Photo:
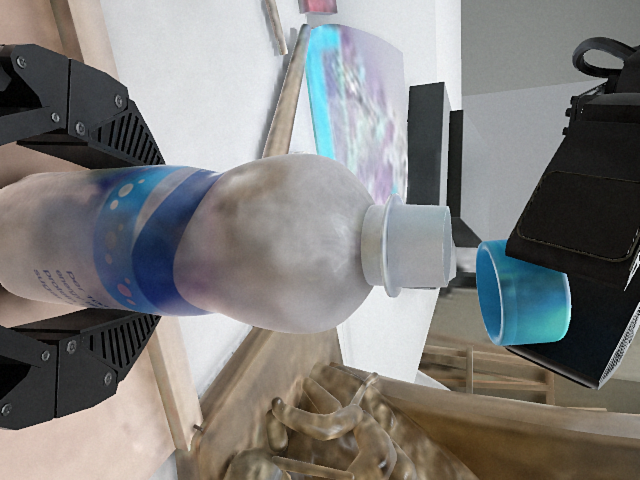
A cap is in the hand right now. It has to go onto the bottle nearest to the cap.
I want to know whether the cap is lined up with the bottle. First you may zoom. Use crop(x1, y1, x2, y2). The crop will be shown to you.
crop(330, 150, 640, 460)
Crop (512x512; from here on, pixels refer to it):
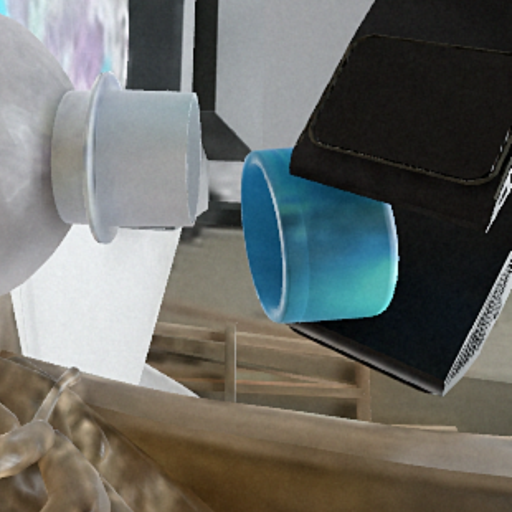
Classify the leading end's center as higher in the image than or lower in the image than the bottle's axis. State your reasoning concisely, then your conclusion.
Leading end at (260, 235), bottle at (194, 159)
Gap along the axis ≈ 11.6 mm
Pushed straight on, it lands at (194, 230)
Its miss has a component of 71.2 px toward the bottom of the picture
Scale that way ≈ 5.35 px/mm
Offset = 71.2 / 5.35 = 13.3 mm
=> Lower
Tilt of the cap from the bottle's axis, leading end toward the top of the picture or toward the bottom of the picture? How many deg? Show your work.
Leading end at (260, 235)
10 mm back along its center line: (319, 231)
If it were straight, that would be at (322, 239)
The difference has a component of 7.7 px toward the top of the picture
At about 5.67 px/mm, that's 7.7 / 5.67 = 1.4 mm
Its rear end leans asin(1.4 / 10) = 8° that way, so its leading end points toward the bottom of the picture
=> Down, 8 degrees
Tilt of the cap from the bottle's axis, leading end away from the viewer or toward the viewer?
Toward
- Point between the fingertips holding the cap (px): (365, 275)
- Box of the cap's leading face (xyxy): [240, 150, 286, 323]
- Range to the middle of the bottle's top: 12.6 cm
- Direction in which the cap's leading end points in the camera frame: [-0.98, 0.10, 0.17]
